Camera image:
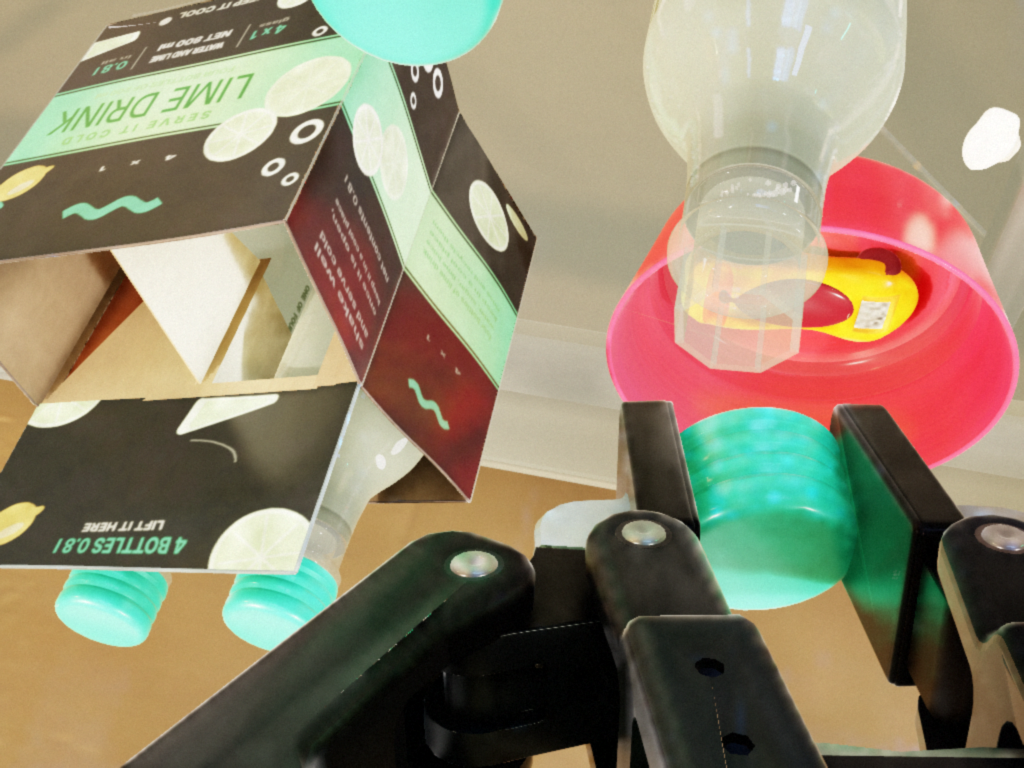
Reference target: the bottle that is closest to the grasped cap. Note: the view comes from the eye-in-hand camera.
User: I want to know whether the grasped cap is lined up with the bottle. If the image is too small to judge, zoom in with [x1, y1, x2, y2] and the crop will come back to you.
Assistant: [570, 200, 1010, 640]
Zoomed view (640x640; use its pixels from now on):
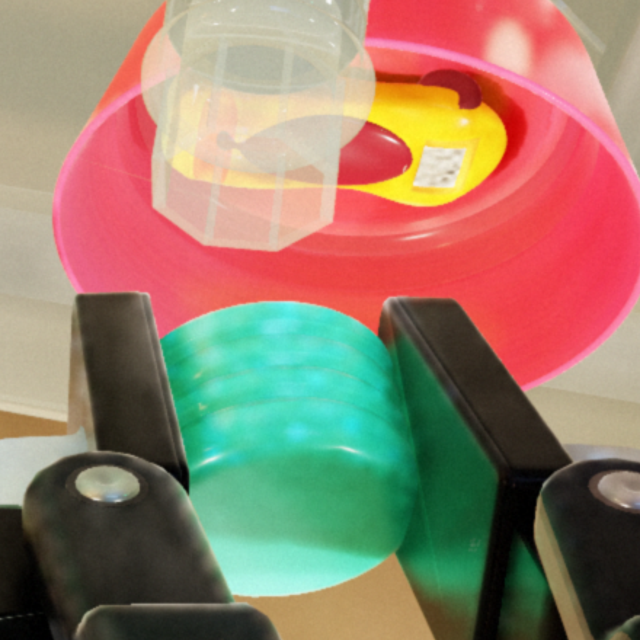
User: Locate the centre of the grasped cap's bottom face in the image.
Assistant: (257, 384)
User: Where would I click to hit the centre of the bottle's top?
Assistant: (242, 189)
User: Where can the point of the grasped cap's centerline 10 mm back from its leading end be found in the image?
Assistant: (272, 467)
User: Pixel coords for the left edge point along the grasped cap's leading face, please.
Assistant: (123, 389)
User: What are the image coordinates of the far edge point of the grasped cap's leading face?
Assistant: (248, 463)
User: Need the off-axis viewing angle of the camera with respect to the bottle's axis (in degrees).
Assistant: 48°
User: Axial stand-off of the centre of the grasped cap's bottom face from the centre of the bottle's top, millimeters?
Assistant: 23.9 mm
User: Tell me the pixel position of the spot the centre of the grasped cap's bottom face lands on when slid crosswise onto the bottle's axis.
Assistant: (219, 370)
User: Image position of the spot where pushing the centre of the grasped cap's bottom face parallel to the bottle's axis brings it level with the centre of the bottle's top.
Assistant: (277, 202)
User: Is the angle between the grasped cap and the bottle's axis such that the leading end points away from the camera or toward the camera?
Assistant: Away
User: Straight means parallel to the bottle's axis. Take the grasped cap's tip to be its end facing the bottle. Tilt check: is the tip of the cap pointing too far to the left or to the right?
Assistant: left
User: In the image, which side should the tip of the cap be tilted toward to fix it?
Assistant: Right
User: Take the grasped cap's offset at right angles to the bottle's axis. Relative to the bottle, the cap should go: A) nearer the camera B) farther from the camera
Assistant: A
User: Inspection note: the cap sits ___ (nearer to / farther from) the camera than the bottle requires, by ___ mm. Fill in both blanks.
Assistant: Farther from, 1.4 mm
